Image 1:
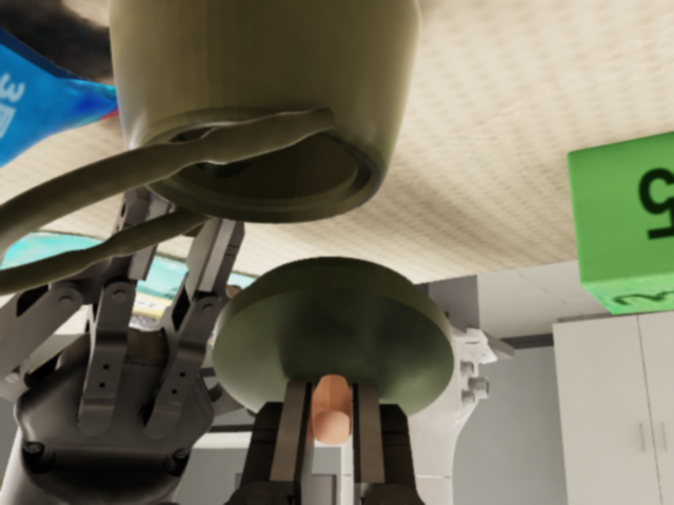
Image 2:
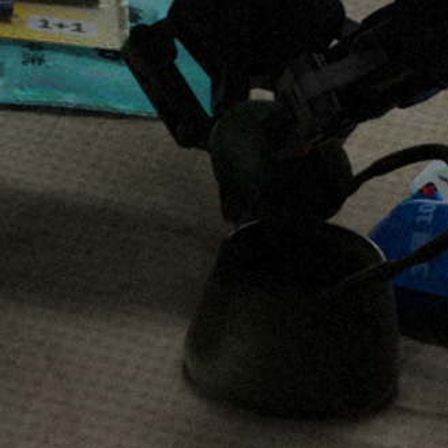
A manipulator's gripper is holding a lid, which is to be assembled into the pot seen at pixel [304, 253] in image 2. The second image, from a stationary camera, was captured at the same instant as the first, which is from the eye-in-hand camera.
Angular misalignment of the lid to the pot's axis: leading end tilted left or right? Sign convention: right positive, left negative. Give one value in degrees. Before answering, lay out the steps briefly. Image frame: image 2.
Leading end at (270, 178)
10 mm back along its center line: (280, 163)
If it were straight, that would be at (273, 157)
The difference has a component of 7.6 px right
At about 2.29 px/mm, that's 7.6 / 2.29 = 3.3 mm
Its back end leans asin(3.3 / 10) = 19° that way, so its leading end points left
Final answer: -19
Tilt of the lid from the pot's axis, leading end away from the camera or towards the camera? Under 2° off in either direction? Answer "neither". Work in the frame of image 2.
Away
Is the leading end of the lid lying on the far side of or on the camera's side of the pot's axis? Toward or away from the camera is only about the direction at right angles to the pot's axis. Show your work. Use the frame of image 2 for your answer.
Image 2: leading end at (270, 178), pot at (304, 253)
Image 1: leading end at (334, 325), pot at (259, 181)
Let g be the gap along the axis, d the offset away from image 2's camera, and s the offset to the right in image 2
s ≈ -18.6 mm
In image 2 it looks 31.4 mm out along the axis: 0.89 g + 0.46 d = 31.4
In image 1 it looks 23.6 mm across the axis (right is positive): -0.63 d - 0.78 s = 23.6
Solving: g = 42.7 mm, d = -14.4 mm
Final answer: Camera's side
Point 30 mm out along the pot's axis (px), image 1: (253, 276)
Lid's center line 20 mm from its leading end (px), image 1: (332, 384)
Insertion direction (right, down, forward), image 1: [0.02, -0.95, 0.32]
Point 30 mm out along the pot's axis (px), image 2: (311, 194)
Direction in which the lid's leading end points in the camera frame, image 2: [-0.43, 0.62, 0.65]
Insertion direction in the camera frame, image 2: [-0.12, 0.89, 0.45]
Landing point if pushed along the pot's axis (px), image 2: (261, 264)
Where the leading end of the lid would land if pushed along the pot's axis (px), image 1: (336, 187)
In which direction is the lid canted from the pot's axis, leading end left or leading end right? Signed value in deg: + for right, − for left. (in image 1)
3
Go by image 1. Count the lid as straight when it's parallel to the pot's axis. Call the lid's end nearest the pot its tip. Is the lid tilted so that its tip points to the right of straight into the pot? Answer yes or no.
yes
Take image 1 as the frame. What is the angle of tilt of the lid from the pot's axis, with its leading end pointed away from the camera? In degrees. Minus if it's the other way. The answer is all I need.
26
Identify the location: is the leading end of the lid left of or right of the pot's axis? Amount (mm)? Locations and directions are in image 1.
23.6 mm right
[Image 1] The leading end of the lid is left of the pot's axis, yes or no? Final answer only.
No
